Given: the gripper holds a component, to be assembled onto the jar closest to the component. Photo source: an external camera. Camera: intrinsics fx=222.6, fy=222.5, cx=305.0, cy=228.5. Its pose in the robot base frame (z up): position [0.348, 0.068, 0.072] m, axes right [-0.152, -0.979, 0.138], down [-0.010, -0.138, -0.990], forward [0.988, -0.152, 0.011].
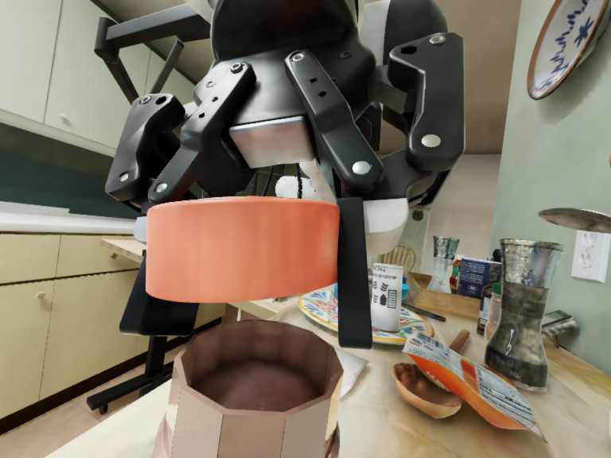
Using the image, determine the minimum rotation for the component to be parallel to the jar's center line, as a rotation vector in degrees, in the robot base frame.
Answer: [10, -1, 0]
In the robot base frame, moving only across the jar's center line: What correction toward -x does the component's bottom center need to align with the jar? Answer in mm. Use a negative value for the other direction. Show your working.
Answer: Move to the right ≈ 6.0 mm, along [0.00, -1.00, 0.00]
Move further from the camera ≈ -0.4 mm, along [1.00, 0.00, 0.00]
x: 6.0 × 0.0 + -0.4 × 1.0 = -0.4 mm
So: 0.4
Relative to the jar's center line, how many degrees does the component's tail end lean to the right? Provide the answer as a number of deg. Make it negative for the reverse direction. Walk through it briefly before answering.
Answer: Bottom at [255, 274]
20 mm back along its center line: [253, 209]
If it were straight, that would be at [264, 210]
The difference has a component of 11.3 px to the left
At about 3.3 px/mm, that's 11.3 / 3.3 = 3.4 mm
Its tail end leans asin(3.4 / 20) = 10° that way, so its bottom points to the right
So: -10
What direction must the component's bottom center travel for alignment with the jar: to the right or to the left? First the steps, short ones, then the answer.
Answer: Bottom at [255, 274], jar at [264, 351]
Gap along the axis ≈ 23.6 mm
Pushed straight on, it lands at [244, 350]
Its miss has a component of 19.7 px to the left
Scale that way ≈ 3.28 px/mm
Offset = 19.7 / 3.28 = 6.0 mm
So: right
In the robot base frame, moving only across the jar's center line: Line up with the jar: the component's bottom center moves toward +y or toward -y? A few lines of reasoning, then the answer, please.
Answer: Move to the right ≈ 6.0 mm, along [0.00, -1.00, 0.00]
Move further from the camera ≈ -0.4 mm, along [1.00, 0.00, 0.00]
y: 6.0 × -1.0 + -0.4 × 0.0 = -6.0 mm
So: -y
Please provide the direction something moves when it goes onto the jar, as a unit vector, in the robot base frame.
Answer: [0.00, 0.00, -1.00]
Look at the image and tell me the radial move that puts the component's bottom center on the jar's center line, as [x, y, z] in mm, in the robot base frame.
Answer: [-0.4, -6.0, 0.0]
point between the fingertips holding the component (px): [244, 353]
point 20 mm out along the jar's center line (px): [273, 287]
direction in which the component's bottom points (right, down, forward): [0.04, 1.00, -0.01]
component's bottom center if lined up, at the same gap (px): [274, 276]
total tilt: 10°
